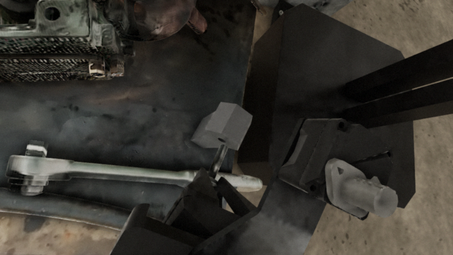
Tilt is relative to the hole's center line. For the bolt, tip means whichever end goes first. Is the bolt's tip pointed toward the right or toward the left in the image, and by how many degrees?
Toward the left, 3°
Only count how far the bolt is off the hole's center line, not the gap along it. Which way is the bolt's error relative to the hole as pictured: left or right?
Right
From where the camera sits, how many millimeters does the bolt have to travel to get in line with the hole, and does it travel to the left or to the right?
4.6 mm, to the left
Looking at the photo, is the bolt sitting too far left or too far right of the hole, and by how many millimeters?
Too far right, 4.6 mm
